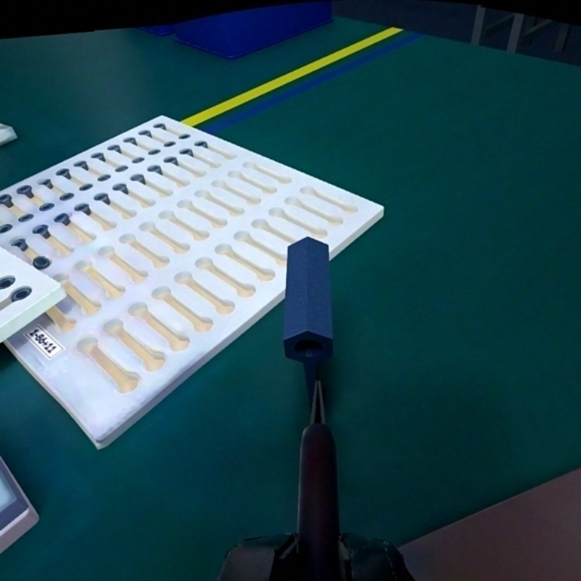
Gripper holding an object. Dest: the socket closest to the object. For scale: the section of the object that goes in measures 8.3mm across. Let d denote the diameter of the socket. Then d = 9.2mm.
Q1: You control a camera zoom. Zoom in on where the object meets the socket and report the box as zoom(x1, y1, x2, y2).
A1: zoom(250, 290, 440, 480)
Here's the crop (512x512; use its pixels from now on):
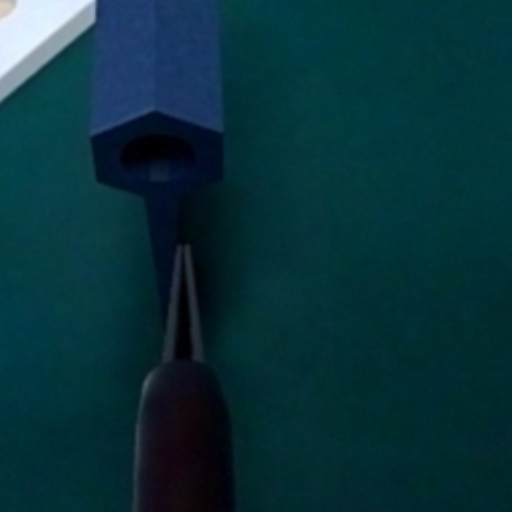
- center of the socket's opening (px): (157, 158)
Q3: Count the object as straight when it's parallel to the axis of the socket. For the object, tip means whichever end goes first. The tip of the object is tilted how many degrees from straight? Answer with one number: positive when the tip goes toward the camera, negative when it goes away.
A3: -19.7°
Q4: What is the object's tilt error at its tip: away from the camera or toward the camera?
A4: The tip is off by 19.7° away from the camera.
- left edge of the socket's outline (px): (120, 158)
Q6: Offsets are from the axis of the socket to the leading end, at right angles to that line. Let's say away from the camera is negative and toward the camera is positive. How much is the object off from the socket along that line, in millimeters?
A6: +0.6 mm
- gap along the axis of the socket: 13.2 mm
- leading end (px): (183, 247)
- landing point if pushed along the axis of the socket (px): (182, 155)
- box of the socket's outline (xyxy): [120, 134, 195, 181]
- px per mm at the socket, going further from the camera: 5.1
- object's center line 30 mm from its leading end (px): (184, 445)
